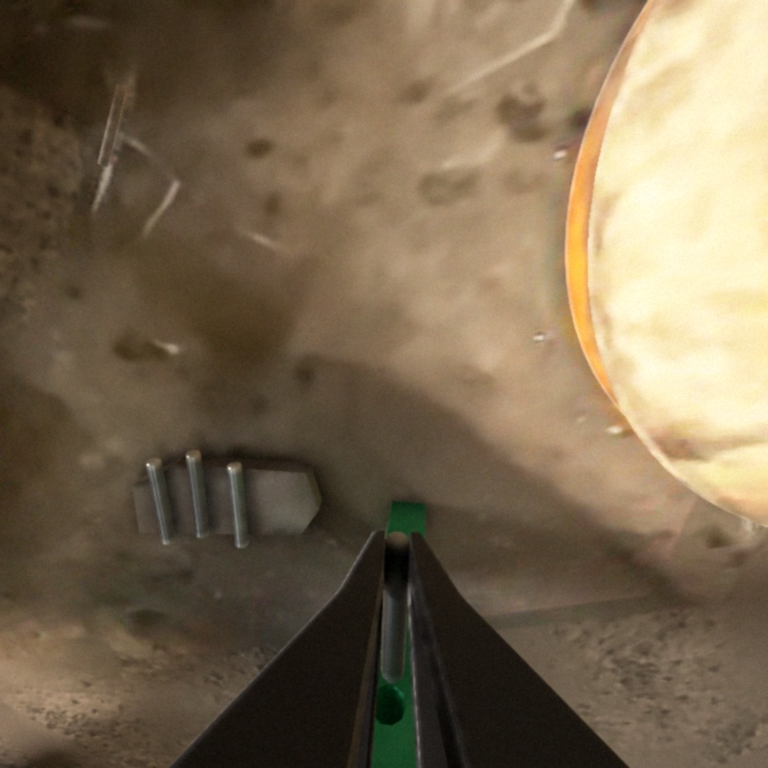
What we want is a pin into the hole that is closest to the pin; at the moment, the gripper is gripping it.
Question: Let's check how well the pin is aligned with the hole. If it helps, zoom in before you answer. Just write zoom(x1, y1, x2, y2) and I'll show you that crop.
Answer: zoom(290, 560, 490, 760)
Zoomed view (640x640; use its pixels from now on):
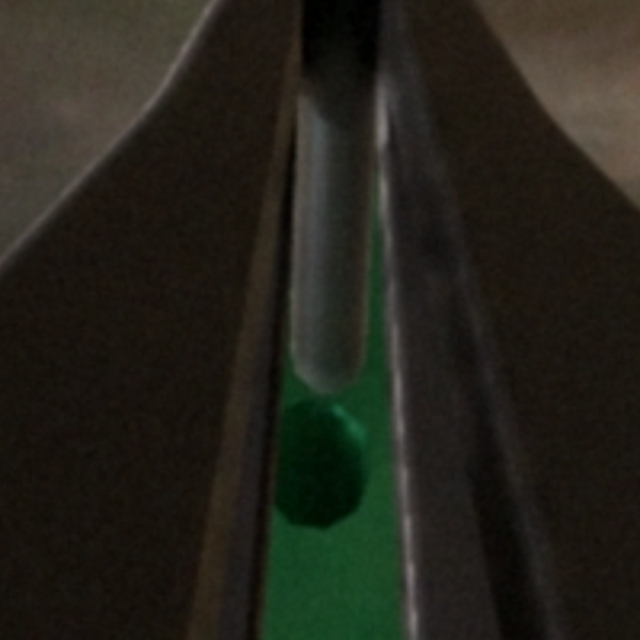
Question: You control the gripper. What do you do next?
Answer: Move the pin 3.1 mm to the near side. Then guide it straight in.
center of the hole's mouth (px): [314, 461]
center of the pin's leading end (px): [327, 363]
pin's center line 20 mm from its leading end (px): [333, 219]
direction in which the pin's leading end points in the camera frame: [-0.02, 0.94, 0.34]
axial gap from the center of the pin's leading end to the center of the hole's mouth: 9.5 mm
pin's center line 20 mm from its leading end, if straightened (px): [334, 216]
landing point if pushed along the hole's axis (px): [324, 428]
